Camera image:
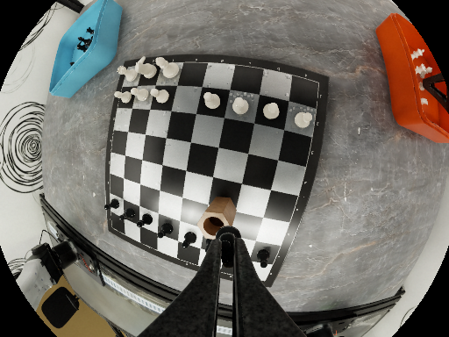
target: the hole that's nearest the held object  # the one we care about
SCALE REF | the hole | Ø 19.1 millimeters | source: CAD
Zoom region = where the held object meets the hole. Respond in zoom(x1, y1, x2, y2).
zoom(180, 180, 300, 300)
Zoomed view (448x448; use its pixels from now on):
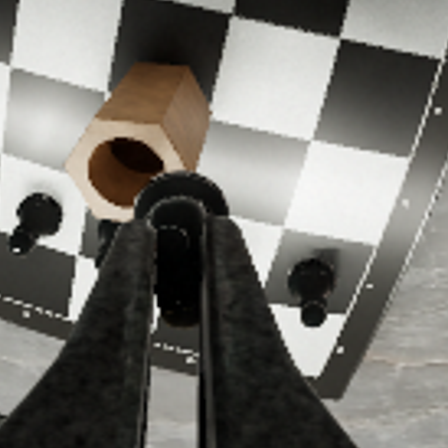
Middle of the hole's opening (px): x=126, y=174
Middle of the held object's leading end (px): x=181, y=206
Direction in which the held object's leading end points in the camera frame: [0.04, -0.14, 0.99]
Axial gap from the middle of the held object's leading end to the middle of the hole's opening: 21.1 mm
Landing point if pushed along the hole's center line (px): x=195, y=160
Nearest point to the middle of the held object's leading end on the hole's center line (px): x=102, y=220
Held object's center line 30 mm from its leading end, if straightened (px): x=151, y=301

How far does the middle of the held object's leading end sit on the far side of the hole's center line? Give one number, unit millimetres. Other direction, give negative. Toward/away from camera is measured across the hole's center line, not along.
-10.1

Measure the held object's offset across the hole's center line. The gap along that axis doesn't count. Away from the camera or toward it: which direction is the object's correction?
Away from the camera.

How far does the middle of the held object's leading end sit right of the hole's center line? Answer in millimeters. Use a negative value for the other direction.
13.4

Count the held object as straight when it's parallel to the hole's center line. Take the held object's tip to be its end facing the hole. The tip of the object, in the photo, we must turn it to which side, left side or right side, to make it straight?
right
